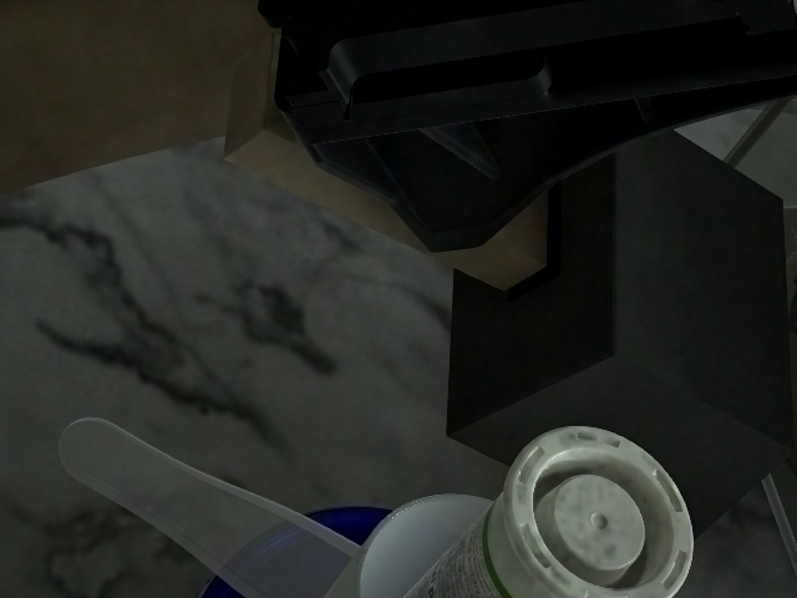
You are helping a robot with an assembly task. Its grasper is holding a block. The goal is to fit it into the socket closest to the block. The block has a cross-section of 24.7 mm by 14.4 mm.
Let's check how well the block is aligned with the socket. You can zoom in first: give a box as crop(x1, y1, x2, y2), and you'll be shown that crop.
crop(280, 0, 690, 410)
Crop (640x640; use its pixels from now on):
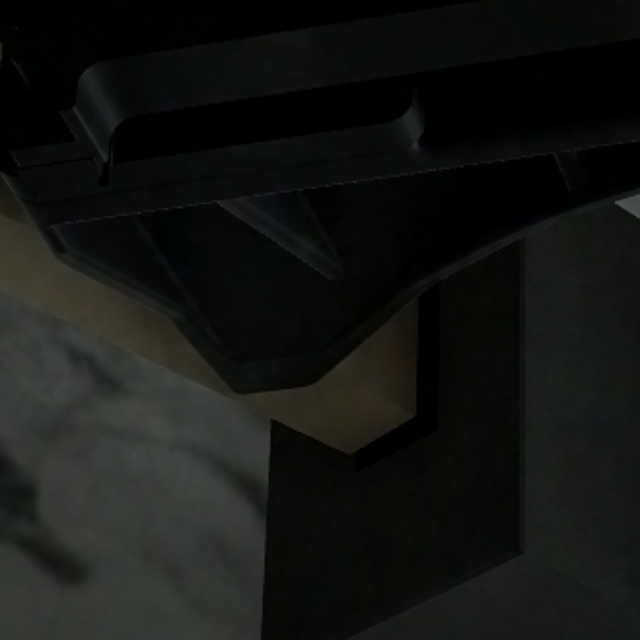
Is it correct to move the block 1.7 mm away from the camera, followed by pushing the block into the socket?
Not yet. That move goes the wrong way. Swing the block's tail end 2.9° up in the image and 2.4° toward the camera, pivoting on its leading end. Move the block 1.7 mm toward the camera. Then push it straight in.
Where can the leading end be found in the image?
(385, 362)
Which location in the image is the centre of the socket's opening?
(397, 372)
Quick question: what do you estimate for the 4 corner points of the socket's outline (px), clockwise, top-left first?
(359, 317), (440, 272), (437, 429), (355, 473)
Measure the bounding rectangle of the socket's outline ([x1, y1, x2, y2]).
[355, 272, 440, 473]
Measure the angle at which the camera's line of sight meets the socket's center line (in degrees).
54.7
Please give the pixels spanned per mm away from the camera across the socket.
4.1
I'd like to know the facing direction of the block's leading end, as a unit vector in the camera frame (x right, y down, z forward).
[0.79, 0.36, 0.51]
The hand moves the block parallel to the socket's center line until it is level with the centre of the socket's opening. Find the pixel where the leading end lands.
(392, 366)
